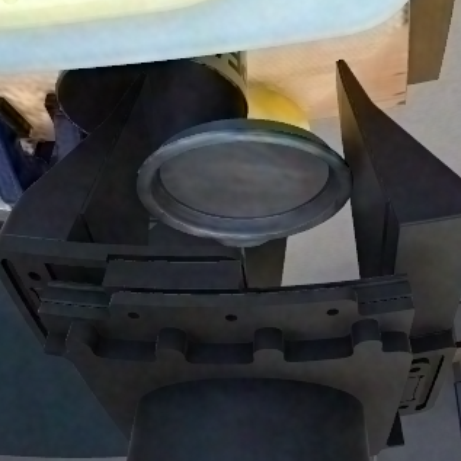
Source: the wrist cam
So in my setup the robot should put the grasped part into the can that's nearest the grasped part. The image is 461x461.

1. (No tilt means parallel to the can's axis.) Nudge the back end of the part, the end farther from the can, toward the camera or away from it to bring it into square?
Away from it

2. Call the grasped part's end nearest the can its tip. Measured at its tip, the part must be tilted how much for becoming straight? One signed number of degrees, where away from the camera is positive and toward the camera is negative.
-7°

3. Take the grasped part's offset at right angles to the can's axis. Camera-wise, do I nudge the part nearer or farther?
nearer

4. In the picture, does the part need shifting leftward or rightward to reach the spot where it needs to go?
It needs shifting leftward.
